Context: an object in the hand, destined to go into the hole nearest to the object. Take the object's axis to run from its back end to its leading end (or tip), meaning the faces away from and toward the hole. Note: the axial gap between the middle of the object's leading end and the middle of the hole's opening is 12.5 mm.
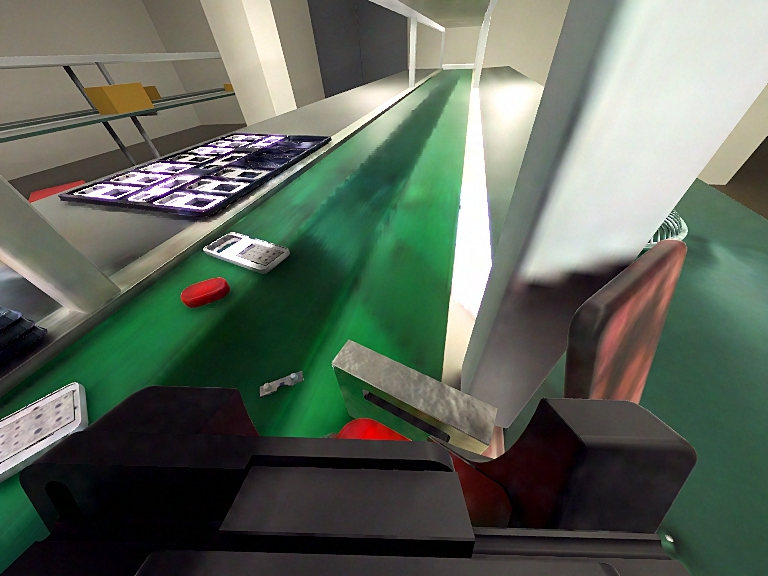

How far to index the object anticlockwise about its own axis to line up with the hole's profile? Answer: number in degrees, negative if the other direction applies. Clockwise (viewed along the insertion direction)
0
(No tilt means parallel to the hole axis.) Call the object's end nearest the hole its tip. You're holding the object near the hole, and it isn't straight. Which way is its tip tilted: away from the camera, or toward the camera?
away
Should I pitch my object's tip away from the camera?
No.
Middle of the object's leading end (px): (394, 435)
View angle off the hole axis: 72 deg
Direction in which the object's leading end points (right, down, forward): [0.45, -0.47, 0.76]
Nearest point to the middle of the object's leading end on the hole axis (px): (394, 435)
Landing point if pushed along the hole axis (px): (403, 415)
